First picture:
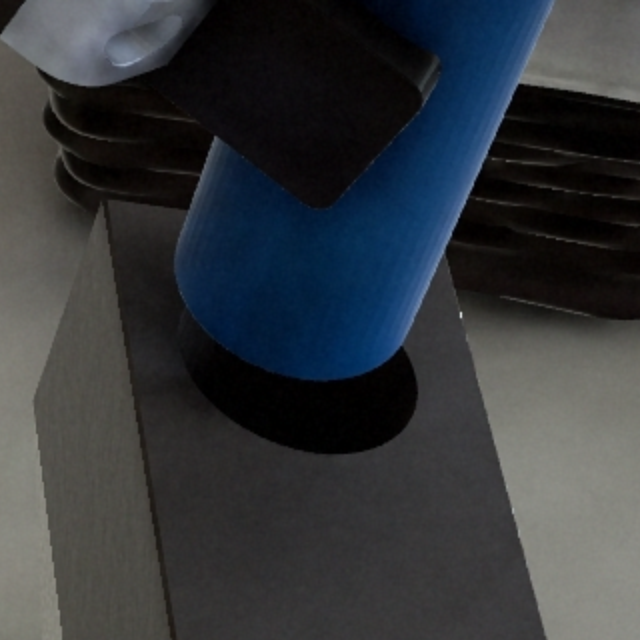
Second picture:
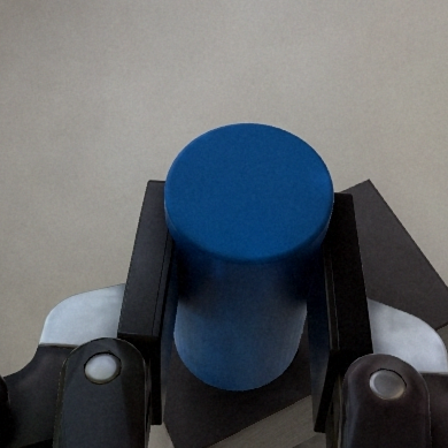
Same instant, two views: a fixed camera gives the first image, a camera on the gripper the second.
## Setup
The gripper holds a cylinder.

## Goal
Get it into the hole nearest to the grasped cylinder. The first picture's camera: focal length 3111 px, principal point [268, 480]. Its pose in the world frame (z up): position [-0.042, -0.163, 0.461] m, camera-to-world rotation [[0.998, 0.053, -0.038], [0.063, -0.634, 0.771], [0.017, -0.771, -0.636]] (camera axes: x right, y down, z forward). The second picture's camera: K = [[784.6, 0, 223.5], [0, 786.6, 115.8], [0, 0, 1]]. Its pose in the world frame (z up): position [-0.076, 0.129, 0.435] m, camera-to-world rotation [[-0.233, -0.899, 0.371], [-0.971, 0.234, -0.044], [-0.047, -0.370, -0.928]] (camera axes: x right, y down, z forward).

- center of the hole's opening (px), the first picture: [298, 360]
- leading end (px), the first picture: [291, 289]
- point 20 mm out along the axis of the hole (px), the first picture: [351, 235]
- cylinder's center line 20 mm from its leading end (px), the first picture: [340, 167]
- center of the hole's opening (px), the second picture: [239, 329]
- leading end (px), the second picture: [237, 329]
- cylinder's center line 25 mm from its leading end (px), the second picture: [241, 280]
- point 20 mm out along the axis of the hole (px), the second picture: [236, 292]
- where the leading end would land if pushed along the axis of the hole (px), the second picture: [238, 345]
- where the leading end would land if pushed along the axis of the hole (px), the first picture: [268, 345]

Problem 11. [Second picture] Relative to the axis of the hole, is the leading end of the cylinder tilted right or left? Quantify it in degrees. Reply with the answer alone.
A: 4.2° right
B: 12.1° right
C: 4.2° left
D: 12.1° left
C

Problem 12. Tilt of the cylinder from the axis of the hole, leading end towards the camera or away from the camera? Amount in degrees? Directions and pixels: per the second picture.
0.5° away

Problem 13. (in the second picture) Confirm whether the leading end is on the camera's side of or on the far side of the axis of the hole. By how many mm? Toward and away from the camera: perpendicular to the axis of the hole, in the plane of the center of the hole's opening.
3.9 mm to the camera's side
